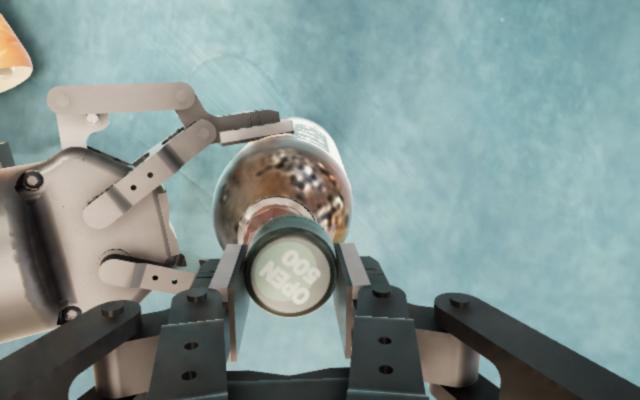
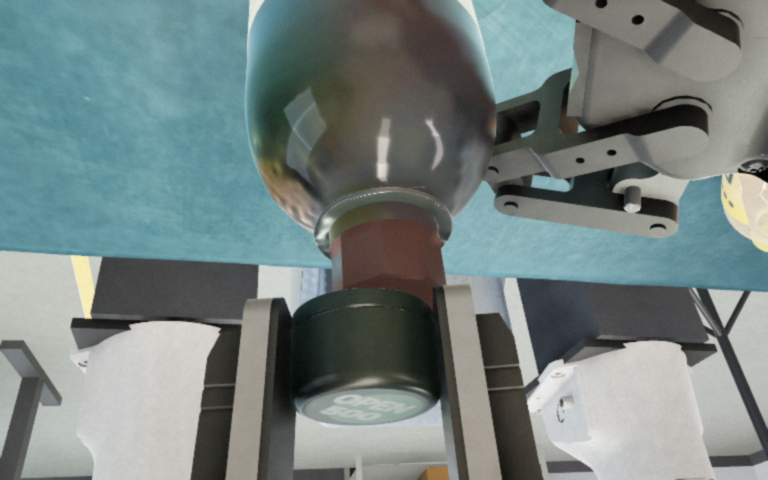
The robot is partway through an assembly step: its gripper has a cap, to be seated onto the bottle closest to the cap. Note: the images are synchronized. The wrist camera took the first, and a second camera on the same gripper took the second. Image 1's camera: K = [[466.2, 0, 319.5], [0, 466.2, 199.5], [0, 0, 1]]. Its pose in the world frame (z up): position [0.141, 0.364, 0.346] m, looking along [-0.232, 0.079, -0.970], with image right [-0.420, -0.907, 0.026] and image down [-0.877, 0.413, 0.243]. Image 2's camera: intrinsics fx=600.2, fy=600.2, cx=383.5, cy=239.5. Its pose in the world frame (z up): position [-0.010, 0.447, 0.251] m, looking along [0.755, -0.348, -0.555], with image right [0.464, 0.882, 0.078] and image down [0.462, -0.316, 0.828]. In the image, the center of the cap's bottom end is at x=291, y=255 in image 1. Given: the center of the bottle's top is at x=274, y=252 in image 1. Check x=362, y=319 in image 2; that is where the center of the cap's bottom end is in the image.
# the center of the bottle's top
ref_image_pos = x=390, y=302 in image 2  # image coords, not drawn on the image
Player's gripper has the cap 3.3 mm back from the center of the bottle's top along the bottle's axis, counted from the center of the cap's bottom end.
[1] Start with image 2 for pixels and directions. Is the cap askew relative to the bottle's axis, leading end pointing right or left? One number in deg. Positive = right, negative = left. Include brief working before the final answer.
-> Leading end at x=362, y=319
10 mm back along its center line: x=364, y=364
If it were straight, that would be at x=365, y=363
The difference has a component of 1.2 px left
At about 4.95 px/mm, that's 1.2 / 4.95 = 0.2 mm
Its back end leans asin(0.2 / 10) = 1° that way, so its leading end points right
=> 1
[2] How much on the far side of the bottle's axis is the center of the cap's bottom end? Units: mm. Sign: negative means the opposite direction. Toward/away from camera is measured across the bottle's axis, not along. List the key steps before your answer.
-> Image 2: leading end at x=362, y=319, bottle at x=390, y=302
Image 1: leading end at x=291, y=255, bottle at x=274, y=252
Let g be the gap along the axis, d the offset away from image 2's camera, and s the offset to the right in image 2
s ≈ -6.1 mm
In image 2 it looks 2.9 mm out along the axis: 0.89 g + 0.46 d + 0.01 s = 2.9
In image 1 it looks 0.0 mm out along the axis: 0.36 g - 0.92 d + 0.17 s = 0.0
Solving: g = 3.3 mm, d = 0.1 mm
=> 0.1
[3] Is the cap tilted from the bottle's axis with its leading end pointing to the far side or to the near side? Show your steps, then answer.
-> If it were straight, the cap would be seen about 64° from end-on
It's seen about 66° from end-on
Its back end leans 66 - 64 = 2° to the far side, so its leading end points to the near side
=> Near side
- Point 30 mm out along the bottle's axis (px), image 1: x=267, y=288
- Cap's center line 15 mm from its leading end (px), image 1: x=291, y=270
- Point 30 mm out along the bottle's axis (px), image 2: x=403, y=445
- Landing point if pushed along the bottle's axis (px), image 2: x=361, y=305
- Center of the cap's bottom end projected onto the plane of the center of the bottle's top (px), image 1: x=291, y=252
